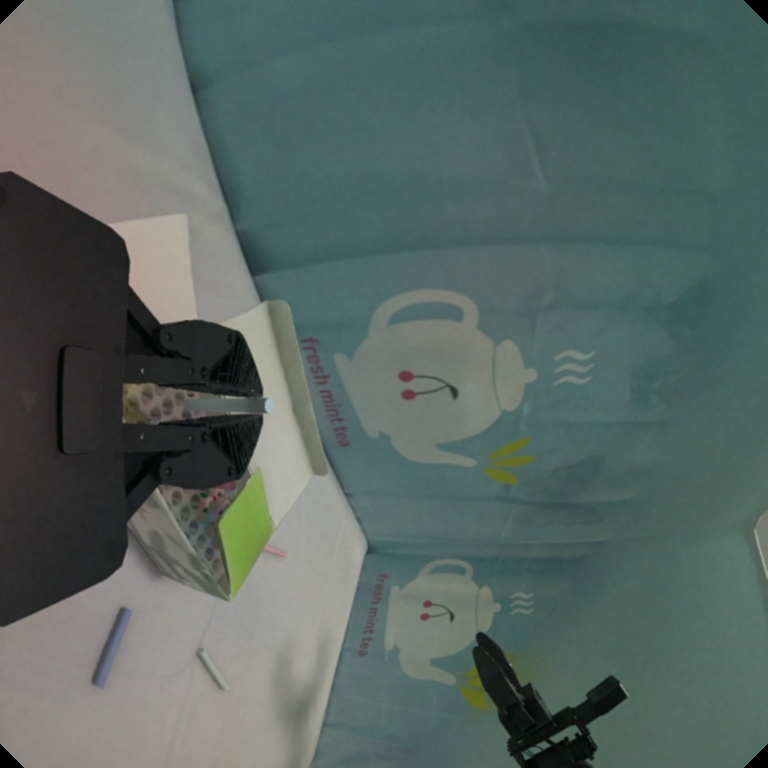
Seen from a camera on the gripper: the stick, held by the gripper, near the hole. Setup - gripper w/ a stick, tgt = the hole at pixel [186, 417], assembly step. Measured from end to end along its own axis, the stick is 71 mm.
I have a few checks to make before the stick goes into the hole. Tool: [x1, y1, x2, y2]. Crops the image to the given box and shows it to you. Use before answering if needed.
[140, 340, 240, 440]
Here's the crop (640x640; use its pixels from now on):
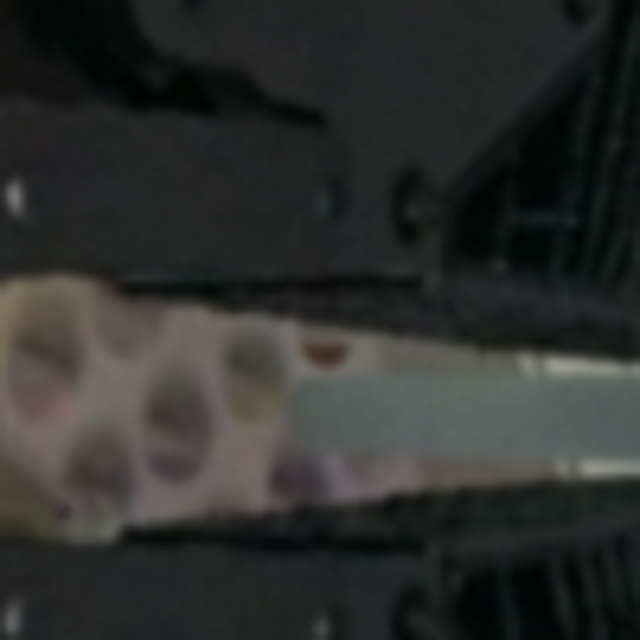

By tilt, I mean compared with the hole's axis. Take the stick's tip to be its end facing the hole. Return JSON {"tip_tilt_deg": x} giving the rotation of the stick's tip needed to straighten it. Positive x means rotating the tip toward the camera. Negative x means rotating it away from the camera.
{"tip_tilt_deg": 5}

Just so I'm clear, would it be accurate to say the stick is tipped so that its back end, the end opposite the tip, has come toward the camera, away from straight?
Yes

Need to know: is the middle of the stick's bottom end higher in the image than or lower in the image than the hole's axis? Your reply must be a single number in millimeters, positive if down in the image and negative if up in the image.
-8.7

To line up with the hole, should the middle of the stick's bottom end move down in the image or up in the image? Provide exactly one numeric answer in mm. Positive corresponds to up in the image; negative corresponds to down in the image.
-8.7
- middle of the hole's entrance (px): (296, 498)
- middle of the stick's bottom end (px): (310, 414)
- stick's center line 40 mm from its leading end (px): (576, 418)
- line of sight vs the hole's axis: 44 deg
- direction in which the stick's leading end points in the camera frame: [-0.94, 0.03, 0.34]
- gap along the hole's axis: 2.4 mm
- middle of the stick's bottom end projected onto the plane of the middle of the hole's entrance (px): (294, 414)
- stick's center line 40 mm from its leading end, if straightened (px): (599, 419)
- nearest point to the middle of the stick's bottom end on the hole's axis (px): (312, 498)
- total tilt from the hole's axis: 5 deg
